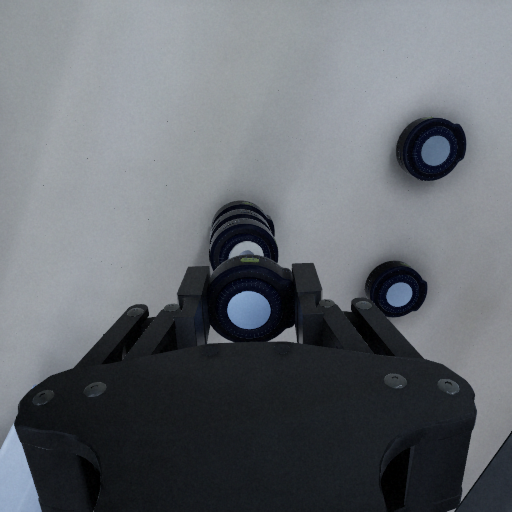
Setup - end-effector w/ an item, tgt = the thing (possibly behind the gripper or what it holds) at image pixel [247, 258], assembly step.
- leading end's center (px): (252, 292)
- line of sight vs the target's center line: 20°
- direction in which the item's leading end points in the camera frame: [0.01, -0.39, 0.92]
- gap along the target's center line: 35.3 mm
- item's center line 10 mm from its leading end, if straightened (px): (255, 305)
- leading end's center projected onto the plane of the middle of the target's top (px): (245, 257)
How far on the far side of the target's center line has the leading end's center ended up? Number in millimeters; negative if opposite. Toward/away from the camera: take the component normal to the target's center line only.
-0.3
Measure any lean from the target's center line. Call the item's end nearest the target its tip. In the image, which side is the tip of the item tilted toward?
Right
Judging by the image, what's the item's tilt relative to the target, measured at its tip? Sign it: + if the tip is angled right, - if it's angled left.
6°
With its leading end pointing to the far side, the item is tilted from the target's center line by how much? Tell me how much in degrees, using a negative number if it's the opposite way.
-2
